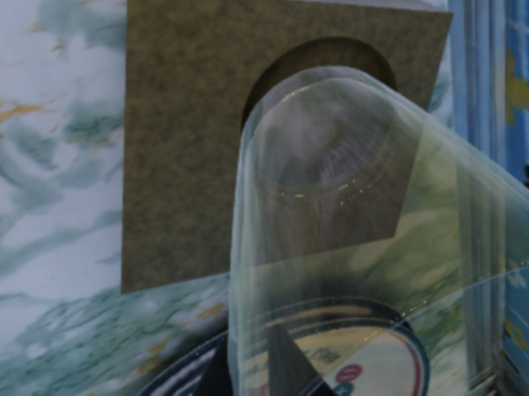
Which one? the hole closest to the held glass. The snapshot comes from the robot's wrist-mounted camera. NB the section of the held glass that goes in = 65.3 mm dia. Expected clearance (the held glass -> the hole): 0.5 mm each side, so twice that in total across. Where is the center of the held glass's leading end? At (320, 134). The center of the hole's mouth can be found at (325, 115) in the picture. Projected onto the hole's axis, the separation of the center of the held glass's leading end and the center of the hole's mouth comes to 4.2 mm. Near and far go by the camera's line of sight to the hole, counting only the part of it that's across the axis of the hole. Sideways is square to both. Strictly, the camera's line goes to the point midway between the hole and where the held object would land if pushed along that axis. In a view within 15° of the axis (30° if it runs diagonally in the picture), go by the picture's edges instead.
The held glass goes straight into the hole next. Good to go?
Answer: Not yet. Tilt the held glass's tail end 5.9 degrees right, pivoting on its leading end. Move the held glass 5.8 mm right and 2.6 mm toward the camera. Then guide it straight in.
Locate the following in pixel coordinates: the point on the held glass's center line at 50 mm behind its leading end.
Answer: (370, 240)
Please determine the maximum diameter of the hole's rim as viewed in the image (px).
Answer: 169 px
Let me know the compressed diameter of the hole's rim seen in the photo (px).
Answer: 135 px
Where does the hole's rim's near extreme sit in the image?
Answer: (281, 55)
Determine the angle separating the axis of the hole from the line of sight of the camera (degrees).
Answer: 37.8 degrees
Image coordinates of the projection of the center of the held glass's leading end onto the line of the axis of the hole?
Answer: (329, 121)
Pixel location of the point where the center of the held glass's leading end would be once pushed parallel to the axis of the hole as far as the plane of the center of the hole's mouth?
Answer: (316, 129)
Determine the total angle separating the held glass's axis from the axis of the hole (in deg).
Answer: 6.0 degrees
